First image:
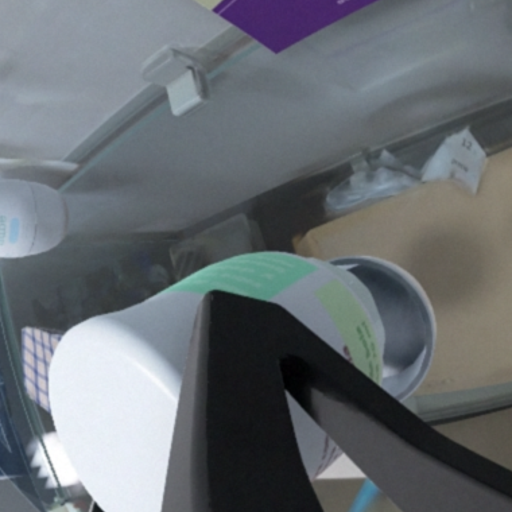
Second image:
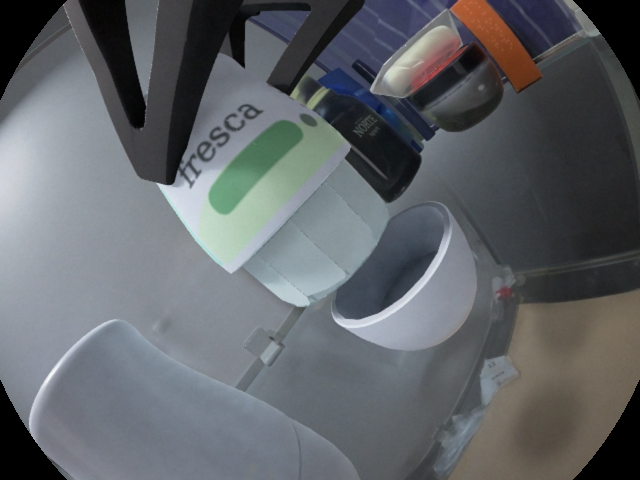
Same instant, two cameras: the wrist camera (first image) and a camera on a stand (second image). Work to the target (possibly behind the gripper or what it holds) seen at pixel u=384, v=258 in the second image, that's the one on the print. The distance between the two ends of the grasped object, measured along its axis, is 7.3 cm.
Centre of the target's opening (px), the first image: [352, 338]
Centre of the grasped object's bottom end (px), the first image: [309, 333]
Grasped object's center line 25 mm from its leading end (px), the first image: [270, 363]
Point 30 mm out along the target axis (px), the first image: [314, 369]
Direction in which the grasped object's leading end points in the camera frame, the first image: [0.49, -0.09, 0.86]
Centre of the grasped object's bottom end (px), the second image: [335, 252]
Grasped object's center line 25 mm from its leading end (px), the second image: [279, 199]
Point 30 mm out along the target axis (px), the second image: [318, 196]
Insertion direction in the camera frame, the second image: [0.74, 0.65, 0.19]
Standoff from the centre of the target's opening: 13.5 mm
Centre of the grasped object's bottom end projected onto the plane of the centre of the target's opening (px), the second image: [363, 276]
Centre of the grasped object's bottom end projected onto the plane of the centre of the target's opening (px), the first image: [326, 322]

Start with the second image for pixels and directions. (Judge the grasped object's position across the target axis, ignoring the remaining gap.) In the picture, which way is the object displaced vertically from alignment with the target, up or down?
Down

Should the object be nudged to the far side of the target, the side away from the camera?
No

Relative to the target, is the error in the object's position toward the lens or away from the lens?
Away from the lens

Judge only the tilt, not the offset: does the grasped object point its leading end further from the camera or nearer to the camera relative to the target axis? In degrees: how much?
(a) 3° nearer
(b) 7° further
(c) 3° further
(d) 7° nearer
c

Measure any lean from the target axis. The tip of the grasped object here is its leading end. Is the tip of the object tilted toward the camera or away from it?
away

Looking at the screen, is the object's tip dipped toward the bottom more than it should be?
Yes

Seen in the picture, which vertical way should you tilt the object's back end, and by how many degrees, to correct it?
Down, 2°

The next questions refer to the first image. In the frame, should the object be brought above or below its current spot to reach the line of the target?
Below

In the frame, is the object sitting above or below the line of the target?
Above
